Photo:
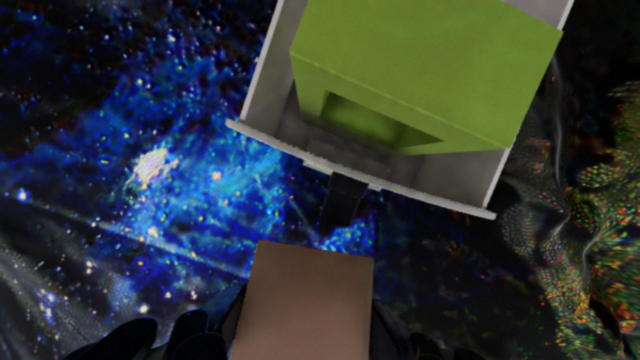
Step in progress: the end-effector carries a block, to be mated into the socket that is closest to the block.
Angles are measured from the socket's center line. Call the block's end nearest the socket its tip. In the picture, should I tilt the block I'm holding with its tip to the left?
No
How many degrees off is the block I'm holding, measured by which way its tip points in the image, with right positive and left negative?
-14°
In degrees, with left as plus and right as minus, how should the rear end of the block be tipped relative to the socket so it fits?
+14°
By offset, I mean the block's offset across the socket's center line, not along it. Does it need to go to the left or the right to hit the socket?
right
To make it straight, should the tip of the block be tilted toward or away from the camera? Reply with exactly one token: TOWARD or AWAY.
TOWARD
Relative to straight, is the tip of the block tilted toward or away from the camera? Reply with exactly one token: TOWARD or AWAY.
AWAY
